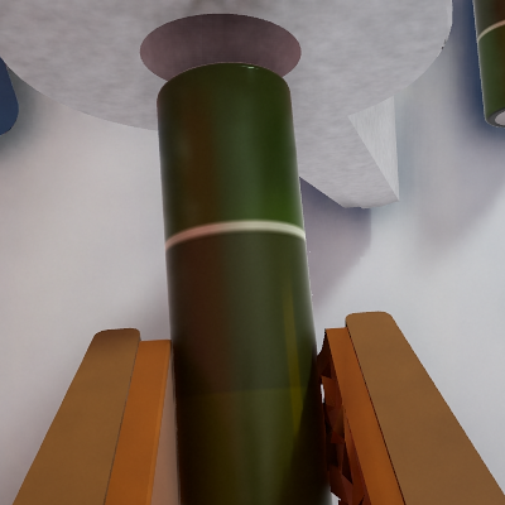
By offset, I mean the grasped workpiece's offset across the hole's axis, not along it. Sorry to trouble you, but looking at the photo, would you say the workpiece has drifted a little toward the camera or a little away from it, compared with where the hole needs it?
toward

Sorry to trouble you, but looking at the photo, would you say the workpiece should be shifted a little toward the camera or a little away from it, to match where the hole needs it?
away

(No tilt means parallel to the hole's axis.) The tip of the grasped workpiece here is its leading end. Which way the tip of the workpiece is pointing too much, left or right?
It points too much to the left.

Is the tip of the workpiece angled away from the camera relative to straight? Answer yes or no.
yes

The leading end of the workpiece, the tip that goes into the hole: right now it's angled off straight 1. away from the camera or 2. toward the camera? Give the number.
1
